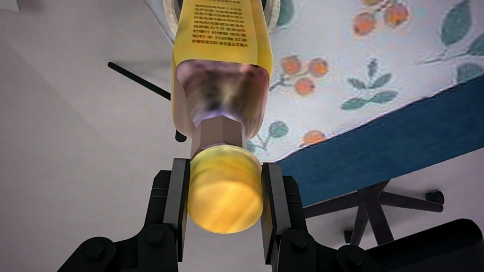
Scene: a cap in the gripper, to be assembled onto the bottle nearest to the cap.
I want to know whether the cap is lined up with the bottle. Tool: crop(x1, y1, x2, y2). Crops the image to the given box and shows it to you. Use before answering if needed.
crop(160, 120, 300, 260)
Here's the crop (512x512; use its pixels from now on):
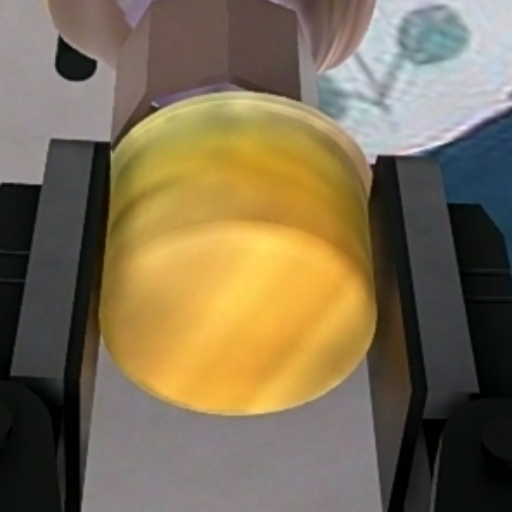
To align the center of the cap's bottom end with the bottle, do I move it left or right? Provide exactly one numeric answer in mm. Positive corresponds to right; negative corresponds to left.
-2.7
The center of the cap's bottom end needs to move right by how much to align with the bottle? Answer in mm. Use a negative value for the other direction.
-2.7
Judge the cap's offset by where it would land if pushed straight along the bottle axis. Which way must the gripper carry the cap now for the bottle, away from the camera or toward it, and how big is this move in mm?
Away from the camera, 1.9 mm.
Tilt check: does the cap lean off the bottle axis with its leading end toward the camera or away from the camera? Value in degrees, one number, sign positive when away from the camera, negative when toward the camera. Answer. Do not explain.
+1
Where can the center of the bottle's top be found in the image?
(216, 153)
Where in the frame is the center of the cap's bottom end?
(238, 193)
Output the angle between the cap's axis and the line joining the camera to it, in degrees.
43°
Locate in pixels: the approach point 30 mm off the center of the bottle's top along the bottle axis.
(215, 336)
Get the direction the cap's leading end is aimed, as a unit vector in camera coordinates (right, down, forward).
[-0.03, -0.62, 0.79]
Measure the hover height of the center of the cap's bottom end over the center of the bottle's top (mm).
9.2 mm
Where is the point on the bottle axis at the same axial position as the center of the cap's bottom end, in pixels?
(216, 205)
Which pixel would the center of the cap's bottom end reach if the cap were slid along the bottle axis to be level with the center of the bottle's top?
(238, 142)
